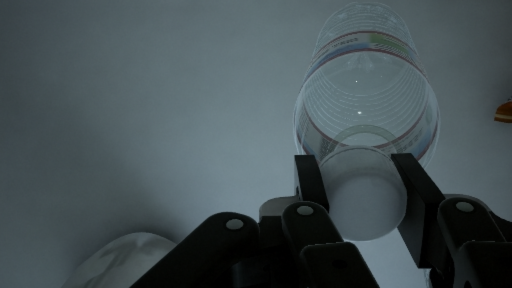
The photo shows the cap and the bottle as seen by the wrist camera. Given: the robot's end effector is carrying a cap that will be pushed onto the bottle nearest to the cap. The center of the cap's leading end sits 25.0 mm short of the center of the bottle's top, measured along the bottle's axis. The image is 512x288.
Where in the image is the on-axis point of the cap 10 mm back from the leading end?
(360, 198)
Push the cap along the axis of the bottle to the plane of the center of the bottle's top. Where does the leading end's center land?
(355, 150)
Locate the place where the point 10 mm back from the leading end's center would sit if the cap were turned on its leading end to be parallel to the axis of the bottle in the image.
(354, 198)
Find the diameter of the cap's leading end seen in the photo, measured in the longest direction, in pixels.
86
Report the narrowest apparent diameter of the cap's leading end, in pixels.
73
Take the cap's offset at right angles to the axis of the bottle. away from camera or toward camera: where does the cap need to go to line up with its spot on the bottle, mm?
away from camera, 5 mm
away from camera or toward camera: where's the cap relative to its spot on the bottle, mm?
toward camera, 5 mm
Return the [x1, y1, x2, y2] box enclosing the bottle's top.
[325, 125, 405, 195]
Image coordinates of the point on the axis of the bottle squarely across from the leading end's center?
(365, 195)
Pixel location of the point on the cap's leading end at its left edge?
(312, 186)
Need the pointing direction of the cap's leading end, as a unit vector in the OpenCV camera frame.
[0.01, -0.42, 0.91]
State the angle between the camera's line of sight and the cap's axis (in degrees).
31.0
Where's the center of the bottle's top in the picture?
(364, 161)
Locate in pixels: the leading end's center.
(354, 183)
